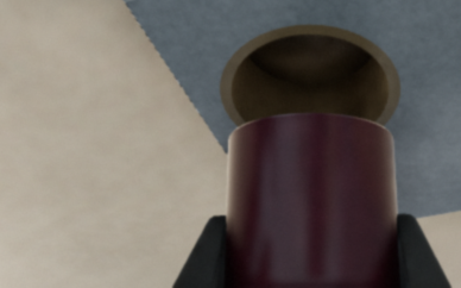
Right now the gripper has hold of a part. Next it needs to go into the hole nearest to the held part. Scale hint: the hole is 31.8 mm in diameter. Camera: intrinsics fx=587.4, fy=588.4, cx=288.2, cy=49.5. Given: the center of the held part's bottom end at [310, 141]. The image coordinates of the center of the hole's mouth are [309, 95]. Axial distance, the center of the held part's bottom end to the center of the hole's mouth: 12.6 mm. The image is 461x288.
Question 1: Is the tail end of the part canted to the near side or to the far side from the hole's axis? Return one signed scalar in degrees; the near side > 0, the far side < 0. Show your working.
If it were straight, the part would be seen about 50° from end-on
It's seen about 72° from end-on
Its tail end leans 72 - 50 = 22° to the far side, so its leading end points to the near side
Answer: -22
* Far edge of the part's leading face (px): [310, 164]
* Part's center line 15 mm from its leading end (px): [311, 224]
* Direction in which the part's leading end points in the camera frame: [0.01, -0.89, 0.45]
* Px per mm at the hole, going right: 4.9
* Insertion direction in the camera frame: [0.03, -0.66, 0.75]
